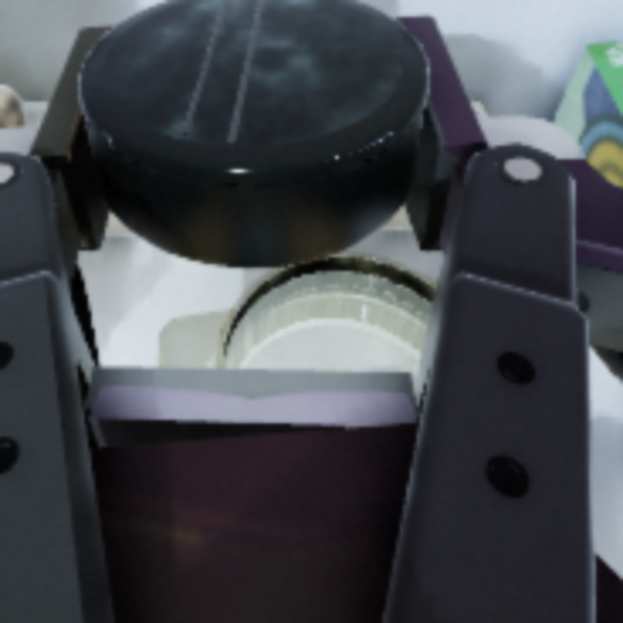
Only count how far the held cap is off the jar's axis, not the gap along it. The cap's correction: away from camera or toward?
Toward the camera.
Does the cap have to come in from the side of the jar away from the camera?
Yes
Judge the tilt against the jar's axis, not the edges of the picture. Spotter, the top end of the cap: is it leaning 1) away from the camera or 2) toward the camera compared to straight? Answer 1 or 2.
1
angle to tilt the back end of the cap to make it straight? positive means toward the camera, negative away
+6.7°
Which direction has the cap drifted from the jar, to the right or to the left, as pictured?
It has drifted to the left.
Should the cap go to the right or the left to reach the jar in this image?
The right
